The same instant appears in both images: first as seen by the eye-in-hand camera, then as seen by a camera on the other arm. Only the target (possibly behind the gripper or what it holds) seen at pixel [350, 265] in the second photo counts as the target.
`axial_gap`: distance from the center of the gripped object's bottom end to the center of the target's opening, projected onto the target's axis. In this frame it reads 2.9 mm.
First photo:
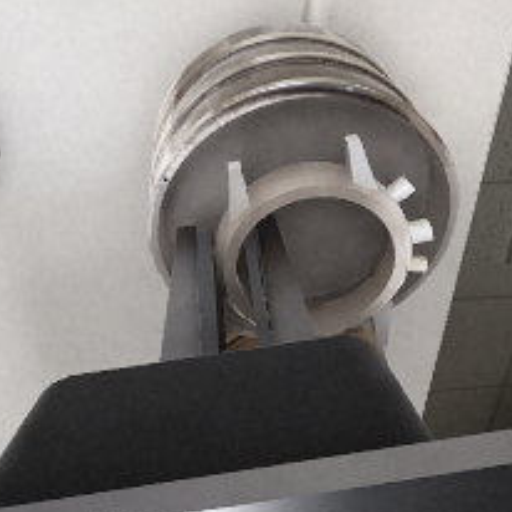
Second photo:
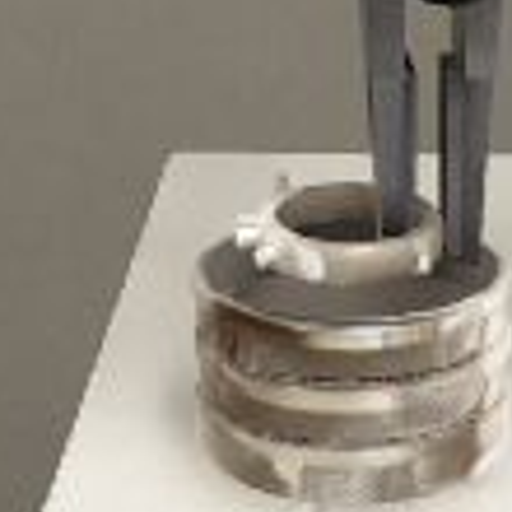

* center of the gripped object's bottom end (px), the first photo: (308, 240)
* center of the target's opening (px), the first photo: (305, 230)
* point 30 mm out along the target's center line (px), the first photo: (336, 336)
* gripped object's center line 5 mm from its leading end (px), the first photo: (312, 254)
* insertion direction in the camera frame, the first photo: [-0.08, -0.49, 0.87]
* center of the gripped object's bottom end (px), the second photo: (349, 252)
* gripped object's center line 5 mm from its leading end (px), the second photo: (350, 230)
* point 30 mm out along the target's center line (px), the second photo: (349, 132)
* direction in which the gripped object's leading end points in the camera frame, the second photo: [0.00, 0.94, 0.34]
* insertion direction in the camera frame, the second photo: [0.01, 0.96, 0.29]
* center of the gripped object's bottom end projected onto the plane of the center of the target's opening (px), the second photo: (350, 264)
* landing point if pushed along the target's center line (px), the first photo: (305, 232)
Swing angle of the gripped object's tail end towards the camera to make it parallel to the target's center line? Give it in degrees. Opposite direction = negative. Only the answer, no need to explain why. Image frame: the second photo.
-3.3
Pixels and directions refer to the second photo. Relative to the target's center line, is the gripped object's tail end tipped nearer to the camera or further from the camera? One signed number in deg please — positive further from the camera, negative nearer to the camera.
-3.3
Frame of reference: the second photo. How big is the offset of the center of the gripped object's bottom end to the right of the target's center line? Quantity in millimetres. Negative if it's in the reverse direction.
0
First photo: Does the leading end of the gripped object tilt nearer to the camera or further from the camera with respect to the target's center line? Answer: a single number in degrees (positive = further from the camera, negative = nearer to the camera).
3.3
